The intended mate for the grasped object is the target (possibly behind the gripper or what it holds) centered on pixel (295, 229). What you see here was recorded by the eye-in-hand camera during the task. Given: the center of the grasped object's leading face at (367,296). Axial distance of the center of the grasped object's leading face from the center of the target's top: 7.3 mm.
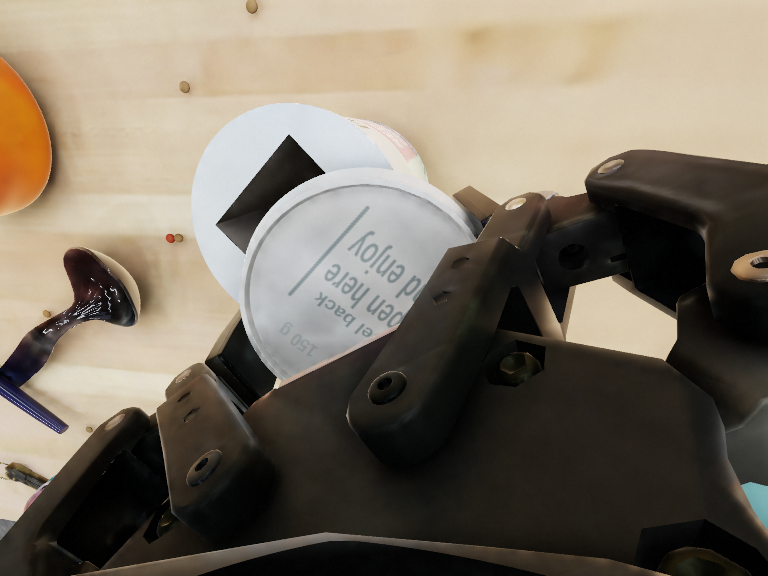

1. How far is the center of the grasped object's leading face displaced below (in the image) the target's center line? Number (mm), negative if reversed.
+19
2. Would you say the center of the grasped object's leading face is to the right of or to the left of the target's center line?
Right
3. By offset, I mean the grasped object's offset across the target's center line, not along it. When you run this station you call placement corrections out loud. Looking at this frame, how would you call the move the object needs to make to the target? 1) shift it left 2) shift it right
1
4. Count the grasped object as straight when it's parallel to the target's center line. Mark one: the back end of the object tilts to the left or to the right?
right
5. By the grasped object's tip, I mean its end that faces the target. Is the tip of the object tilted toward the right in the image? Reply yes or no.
no
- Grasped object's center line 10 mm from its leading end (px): (366,309)
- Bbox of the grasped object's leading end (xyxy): [243, 167, 490, 398]
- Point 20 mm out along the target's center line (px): (268,244)
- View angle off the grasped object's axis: 22 deg
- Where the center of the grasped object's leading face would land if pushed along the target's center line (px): (372,288)
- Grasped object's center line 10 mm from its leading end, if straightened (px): (360,309)
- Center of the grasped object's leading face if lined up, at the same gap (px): (286,234)
